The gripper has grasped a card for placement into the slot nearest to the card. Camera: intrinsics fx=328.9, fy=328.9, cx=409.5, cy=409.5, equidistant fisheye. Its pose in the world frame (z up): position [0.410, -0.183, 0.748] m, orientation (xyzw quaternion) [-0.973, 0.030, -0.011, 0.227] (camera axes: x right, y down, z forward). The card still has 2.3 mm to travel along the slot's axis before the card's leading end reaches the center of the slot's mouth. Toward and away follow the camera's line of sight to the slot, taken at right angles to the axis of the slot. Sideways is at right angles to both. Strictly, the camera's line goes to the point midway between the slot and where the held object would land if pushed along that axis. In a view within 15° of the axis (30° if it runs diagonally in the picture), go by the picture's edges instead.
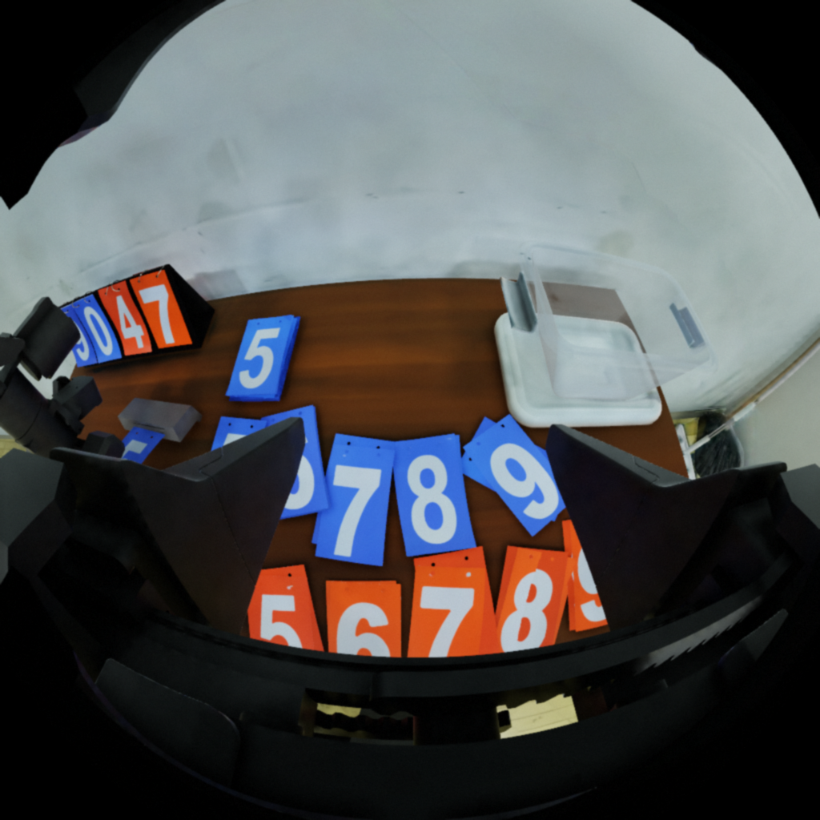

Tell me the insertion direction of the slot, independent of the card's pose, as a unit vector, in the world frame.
[0.18, 0.90, -0.40]

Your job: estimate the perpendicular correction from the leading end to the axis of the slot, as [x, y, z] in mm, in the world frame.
[-0.6, 2.4, 5.2]

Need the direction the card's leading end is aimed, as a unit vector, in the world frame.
[0.19, 0.90, -0.40]

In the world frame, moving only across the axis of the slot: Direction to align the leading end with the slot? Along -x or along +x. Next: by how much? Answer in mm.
Unclear from this view: probably between 7.0 mm -x and 4.0 mm +x. I'd look again from closer, or from another side.

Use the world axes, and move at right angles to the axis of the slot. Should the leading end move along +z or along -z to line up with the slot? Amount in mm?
5.2 mm +z

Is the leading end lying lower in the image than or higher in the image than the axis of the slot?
lower

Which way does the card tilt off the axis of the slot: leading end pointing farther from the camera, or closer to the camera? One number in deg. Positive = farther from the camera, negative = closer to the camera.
-1

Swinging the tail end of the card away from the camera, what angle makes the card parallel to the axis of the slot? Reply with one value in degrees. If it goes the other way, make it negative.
-1
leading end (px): x=148, y=429
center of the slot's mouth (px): x=147, y=425
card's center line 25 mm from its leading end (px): x=139, y=441
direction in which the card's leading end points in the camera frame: [0.13, -0.63, 0.76]
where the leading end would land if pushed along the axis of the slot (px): x=149, y=428
